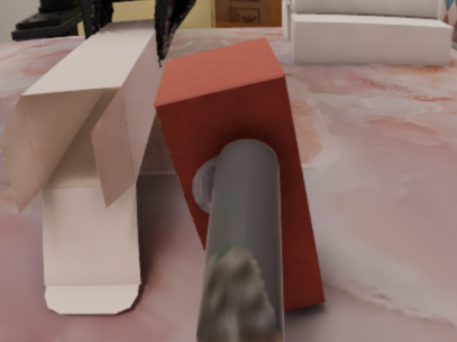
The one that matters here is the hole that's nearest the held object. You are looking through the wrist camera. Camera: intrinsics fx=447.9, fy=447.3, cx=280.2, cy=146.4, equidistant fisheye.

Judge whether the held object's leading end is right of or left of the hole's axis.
Right

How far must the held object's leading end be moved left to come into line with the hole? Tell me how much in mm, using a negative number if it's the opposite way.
+5

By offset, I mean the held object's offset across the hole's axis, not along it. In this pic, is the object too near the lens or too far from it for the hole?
Too near

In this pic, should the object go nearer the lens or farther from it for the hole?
Farther

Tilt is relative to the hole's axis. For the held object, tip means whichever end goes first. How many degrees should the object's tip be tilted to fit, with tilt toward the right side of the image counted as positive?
-8°

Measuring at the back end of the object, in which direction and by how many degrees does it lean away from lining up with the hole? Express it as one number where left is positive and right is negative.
+8°

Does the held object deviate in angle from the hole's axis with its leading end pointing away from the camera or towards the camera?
Towards

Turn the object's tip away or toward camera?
away

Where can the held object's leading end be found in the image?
(247, 162)

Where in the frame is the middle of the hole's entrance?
(231, 187)

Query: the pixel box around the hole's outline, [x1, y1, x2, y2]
[199, 160, 263, 213]

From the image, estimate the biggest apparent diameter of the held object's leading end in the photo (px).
61 px

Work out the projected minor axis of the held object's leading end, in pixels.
46 px

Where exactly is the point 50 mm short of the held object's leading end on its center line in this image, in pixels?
(239, 335)

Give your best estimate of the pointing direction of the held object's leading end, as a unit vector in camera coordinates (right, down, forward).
[-0.02, -0.63, 0.78]

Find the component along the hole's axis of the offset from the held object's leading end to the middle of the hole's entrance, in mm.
3 mm

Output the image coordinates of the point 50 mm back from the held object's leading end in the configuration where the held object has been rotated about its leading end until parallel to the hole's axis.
(274, 303)

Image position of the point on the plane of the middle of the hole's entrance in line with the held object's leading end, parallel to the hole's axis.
(247, 157)

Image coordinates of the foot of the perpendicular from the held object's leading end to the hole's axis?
(232, 192)
